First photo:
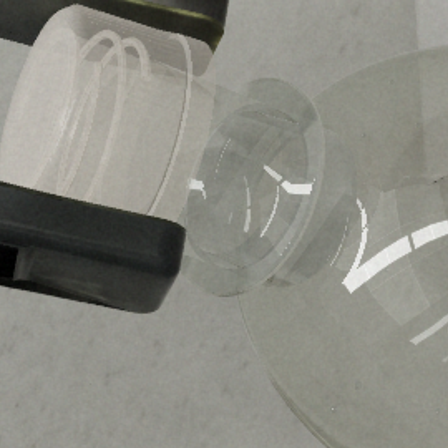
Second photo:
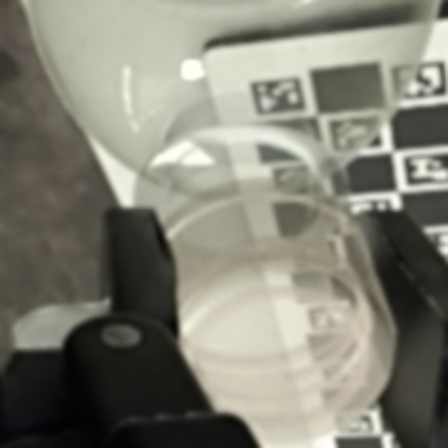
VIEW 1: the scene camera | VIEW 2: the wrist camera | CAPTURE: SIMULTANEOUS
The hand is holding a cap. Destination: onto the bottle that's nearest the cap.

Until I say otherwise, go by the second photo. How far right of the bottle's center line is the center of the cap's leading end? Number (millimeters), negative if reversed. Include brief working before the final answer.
Leading end at (254, 270), bottle at (240, 210)
Gap along the axis ≈ 11.1 mm
Pushed straight on, it lands at (251, 207)
Its miss has a component of 10.7 px right
Scale that way ≈ 7.01 px/mm
Offset = 10.7 / 7.01 = 1.5 mm
So: 1.5
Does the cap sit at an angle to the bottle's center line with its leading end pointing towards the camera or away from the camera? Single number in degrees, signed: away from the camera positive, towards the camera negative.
16
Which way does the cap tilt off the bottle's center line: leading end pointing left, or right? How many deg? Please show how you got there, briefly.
Leading end at (254, 270)
10 mm back along its center line: (265, 317)
If it were straight, that would be at (258, 332)
The difference has a component of 8.2 px right
At about 7.68 px/mm, that's 8.2 / 7.68 = 1.1 mm
Its tail end leans asin(1.1 / 10) = 6° that way, so its leading end points left
So: 6° left
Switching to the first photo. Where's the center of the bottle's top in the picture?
(232, 182)
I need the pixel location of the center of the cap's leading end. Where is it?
(167, 150)
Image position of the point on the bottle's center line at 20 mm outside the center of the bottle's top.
(119, 139)
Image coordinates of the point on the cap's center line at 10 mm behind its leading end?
(99, 129)
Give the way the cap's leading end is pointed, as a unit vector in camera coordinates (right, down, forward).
[0.92, 0.26, 0.28]
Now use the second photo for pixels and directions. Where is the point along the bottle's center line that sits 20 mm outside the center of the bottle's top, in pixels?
(246, 328)
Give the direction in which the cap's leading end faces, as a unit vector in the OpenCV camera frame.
[-0.01, -0.52, 0.85]
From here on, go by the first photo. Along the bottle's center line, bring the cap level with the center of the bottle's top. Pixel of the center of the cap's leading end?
(229, 173)
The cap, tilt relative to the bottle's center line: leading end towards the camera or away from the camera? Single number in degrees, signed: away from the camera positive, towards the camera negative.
-17
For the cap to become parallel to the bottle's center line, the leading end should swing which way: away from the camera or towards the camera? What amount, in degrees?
17° away
